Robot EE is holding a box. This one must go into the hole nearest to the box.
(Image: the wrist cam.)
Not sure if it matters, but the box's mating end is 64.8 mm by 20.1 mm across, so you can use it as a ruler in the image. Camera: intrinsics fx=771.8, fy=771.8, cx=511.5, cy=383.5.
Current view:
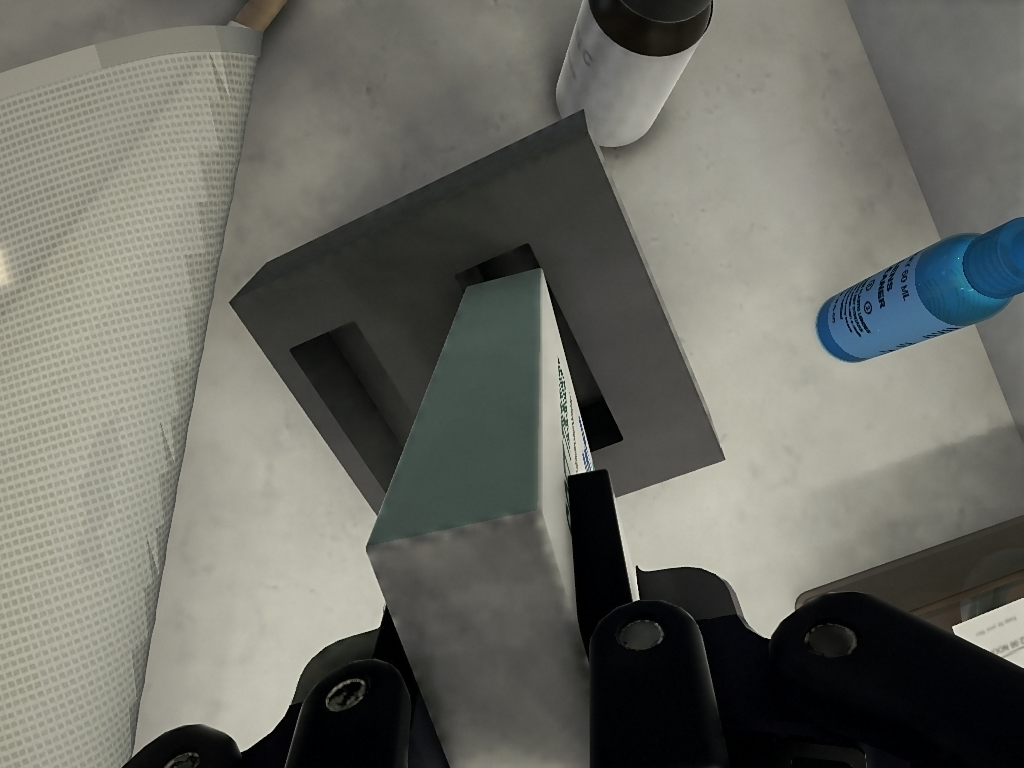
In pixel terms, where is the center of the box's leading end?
(535, 392)
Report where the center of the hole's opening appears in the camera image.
(543, 362)
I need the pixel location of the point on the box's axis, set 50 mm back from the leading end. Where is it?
(533, 481)
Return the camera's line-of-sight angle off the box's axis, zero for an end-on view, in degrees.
21.5°
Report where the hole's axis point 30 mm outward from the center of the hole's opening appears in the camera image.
(541, 417)
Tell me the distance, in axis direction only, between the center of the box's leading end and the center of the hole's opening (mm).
13.5 mm
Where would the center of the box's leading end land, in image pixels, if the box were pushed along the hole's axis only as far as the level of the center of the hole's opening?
(536, 368)
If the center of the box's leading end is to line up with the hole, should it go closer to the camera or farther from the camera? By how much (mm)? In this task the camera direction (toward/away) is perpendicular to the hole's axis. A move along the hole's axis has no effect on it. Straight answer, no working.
Closer, 2.1 mm
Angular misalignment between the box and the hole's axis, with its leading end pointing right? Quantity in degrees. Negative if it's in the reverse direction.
-0.5
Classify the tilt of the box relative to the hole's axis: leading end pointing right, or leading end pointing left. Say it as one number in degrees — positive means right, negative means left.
-0.5
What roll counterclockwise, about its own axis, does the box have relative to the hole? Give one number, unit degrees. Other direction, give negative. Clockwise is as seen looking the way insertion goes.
-10.2
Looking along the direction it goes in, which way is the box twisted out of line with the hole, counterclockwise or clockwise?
It's twisted 10.2° clockwise out of line.
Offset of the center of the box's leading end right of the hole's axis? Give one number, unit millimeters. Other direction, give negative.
-1.8
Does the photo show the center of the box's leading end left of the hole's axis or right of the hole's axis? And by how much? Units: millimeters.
Left, 1.8 mm
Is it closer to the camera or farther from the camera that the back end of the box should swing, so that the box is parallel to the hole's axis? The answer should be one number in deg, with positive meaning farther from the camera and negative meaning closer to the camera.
7.9
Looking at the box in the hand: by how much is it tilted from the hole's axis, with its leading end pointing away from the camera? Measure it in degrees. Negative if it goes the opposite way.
7.9
